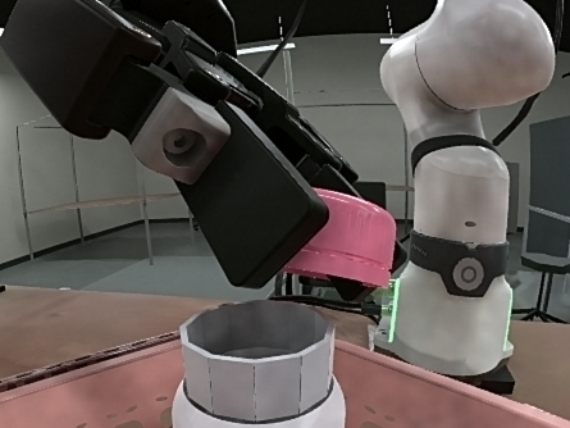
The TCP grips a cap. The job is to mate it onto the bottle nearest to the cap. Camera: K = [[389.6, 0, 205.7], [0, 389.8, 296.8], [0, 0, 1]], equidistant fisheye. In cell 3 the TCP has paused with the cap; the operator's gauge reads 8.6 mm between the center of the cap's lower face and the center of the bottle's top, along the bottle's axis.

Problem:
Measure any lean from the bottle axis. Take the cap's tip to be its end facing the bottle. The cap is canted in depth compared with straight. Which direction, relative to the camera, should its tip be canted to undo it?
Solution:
Away from the camera
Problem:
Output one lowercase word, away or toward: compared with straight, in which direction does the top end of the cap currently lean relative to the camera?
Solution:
away
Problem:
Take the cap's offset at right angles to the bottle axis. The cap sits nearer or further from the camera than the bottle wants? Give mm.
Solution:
Further, 10.8 mm.
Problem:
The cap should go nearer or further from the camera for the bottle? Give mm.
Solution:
Nearer, 10.8 mm.
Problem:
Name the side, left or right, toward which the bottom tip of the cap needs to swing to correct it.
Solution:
right
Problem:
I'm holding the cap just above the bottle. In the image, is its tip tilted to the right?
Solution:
No
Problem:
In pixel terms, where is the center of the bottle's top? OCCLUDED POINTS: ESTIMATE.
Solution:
(257, 325)
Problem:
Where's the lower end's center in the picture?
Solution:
(304, 273)
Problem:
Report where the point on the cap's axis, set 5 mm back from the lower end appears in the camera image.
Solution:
(308, 252)
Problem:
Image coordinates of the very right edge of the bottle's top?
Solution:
(335, 324)
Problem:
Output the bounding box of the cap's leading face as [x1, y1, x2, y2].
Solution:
[221, 258, 388, 288]
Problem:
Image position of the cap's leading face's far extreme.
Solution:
(297, 274)
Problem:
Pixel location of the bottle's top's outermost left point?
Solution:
(180, 325)
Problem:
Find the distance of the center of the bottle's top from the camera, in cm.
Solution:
8.6 cm
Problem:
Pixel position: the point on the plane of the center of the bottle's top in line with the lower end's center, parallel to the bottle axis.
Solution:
(304, 307)
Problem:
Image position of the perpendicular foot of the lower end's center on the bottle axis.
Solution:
(255, 287)
